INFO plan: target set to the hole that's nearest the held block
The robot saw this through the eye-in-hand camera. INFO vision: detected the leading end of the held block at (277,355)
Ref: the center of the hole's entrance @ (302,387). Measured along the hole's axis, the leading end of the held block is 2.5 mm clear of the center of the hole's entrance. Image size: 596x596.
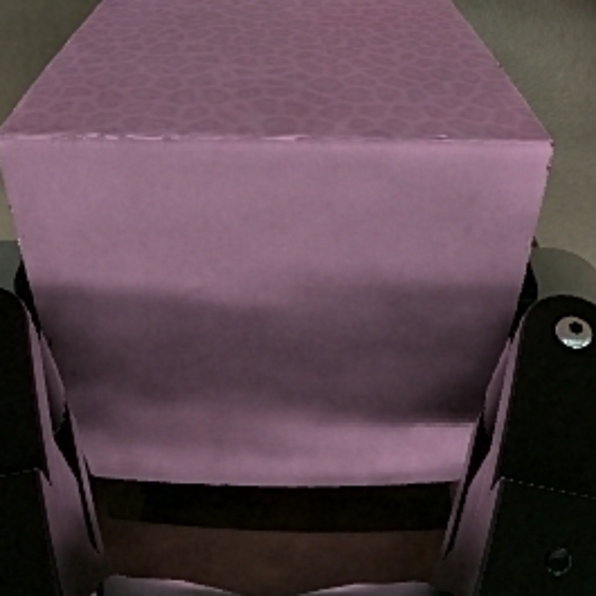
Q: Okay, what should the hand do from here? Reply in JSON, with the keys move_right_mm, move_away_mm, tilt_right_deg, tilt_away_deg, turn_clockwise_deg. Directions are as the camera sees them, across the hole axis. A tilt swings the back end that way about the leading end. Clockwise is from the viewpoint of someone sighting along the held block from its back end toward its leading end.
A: {"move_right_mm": 4.6, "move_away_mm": -6.0, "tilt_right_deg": -1, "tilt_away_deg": 1, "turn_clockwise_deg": 2}
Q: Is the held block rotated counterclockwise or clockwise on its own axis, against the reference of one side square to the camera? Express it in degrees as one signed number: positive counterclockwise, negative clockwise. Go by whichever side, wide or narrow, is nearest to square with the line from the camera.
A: 0
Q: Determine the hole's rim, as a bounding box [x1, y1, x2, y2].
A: [105, 276, 490, 526]
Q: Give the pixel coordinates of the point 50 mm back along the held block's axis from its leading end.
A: (280,120)
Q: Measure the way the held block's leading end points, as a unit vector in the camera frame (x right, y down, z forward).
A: [-0.01, 0.86, 0.51]
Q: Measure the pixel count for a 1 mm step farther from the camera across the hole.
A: 4.1
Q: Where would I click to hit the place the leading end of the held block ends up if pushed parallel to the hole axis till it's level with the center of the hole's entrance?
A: (277,363)
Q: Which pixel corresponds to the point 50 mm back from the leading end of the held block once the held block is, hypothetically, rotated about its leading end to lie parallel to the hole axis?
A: (275,117)
